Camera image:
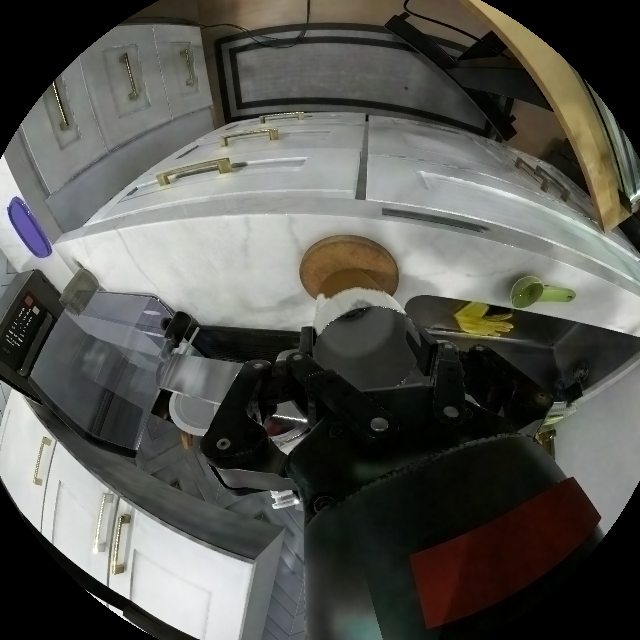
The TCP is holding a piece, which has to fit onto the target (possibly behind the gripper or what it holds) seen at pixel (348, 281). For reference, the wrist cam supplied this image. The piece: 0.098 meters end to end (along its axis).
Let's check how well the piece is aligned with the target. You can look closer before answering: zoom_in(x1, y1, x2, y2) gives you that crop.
zoom_in(170, 150, 450, 430)
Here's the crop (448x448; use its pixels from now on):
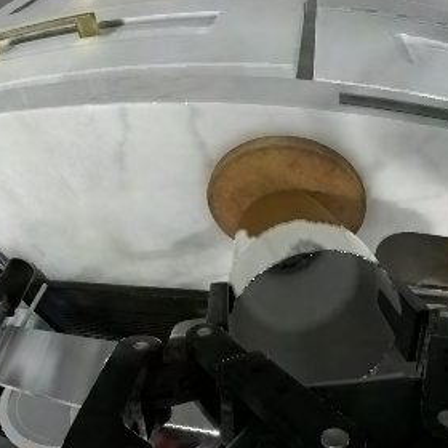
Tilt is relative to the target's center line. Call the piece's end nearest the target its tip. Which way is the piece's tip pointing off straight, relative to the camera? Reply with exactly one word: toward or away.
away
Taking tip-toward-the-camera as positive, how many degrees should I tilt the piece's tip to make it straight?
28 degrees
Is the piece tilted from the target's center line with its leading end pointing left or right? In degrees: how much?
Left, 11°
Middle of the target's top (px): x=285, y=210
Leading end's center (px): x=282, y=232
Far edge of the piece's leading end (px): x=281, y=268
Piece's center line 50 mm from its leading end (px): x=296, y=272
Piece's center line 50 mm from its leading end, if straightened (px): x=272, y=305
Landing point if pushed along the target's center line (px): x=285, y=210
